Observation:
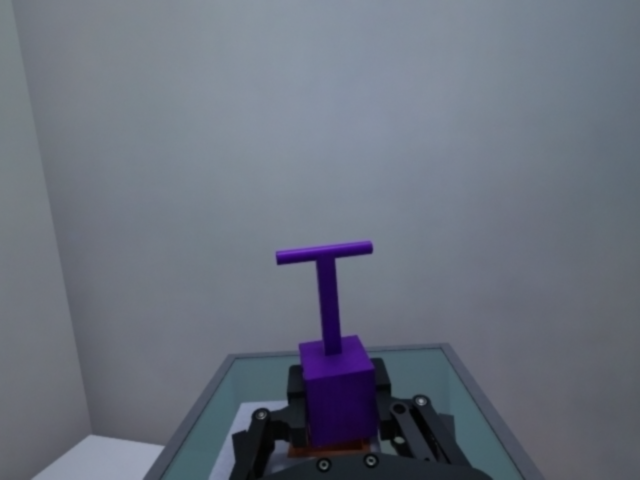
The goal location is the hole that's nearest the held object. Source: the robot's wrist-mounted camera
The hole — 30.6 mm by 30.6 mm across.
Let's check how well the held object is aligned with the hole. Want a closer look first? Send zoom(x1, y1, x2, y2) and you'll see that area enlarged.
zoom(210, 120, 570, 480)
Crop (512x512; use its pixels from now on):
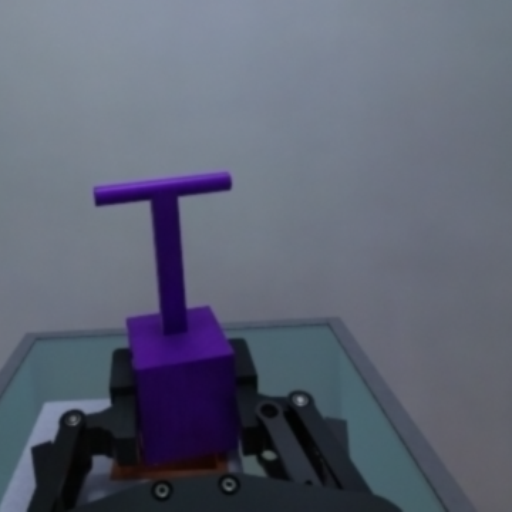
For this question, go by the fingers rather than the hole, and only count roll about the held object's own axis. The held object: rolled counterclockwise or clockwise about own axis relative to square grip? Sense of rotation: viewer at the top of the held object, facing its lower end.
counterclockwise
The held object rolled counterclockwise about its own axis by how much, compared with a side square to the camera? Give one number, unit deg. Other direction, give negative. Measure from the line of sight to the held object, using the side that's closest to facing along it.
8.1
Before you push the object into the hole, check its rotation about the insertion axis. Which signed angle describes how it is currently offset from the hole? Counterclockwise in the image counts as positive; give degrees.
+10.3°
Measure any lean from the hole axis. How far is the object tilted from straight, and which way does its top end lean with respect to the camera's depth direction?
5.4 degrees, top end toward the camera
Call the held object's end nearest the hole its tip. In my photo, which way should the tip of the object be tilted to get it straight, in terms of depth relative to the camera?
Toward the camera
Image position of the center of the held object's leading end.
(183, 423)
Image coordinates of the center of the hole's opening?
(169, 437)
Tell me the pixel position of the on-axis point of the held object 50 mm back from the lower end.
(172, 288)
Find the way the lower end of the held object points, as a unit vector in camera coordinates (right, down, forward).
[0.08, 0.97, 0.23]
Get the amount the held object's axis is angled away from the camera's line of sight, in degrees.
49.6°
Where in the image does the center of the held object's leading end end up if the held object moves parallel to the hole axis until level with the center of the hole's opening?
(184, 436)
